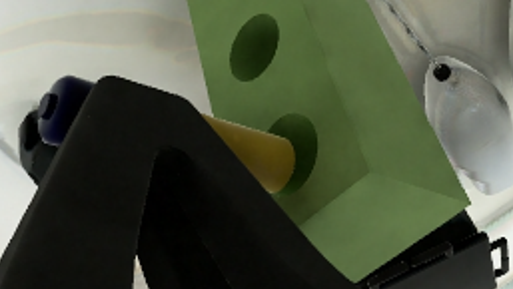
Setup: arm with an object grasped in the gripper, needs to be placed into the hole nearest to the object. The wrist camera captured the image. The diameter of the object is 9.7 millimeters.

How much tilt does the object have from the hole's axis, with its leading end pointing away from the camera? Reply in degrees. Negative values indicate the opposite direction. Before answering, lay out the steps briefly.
Leading end at (279, 165)
30 mm back along its center line: (124, 125)
If it were straight, that would be at (132, 123)
The difference has a component of 7.5 px away from the camera
At about 3.31 px/mm, that's 7.5 / 3.31 = 2.3 mm
Its back end leans asin(2.3 / 30) = 4° that way, so its leading end points toward the camera
Answer: -4
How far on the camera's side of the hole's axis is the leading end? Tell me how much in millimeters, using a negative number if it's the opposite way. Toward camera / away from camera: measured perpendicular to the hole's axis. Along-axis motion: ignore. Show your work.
Leading end at (279, 165), hole at (286, 153)
Gap along the axis ≈ 2.8 mm
Pushed straight in, it lands at (290, 168)
Its miss has a component of 7.9 px toward the camera
Scale that way ≈ 3.73 px/mm
Offset = 7.9 / 3.73 = 2.1 mm
Answer: 2.1
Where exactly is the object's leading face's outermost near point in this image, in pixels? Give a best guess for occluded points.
(296, 170)
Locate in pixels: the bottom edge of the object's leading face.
(271, 192)
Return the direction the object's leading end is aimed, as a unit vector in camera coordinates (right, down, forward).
[0.73, 0.32, 0.60]
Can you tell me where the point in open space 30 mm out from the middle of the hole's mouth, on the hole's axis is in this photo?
(147, 111)
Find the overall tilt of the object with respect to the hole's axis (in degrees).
4°
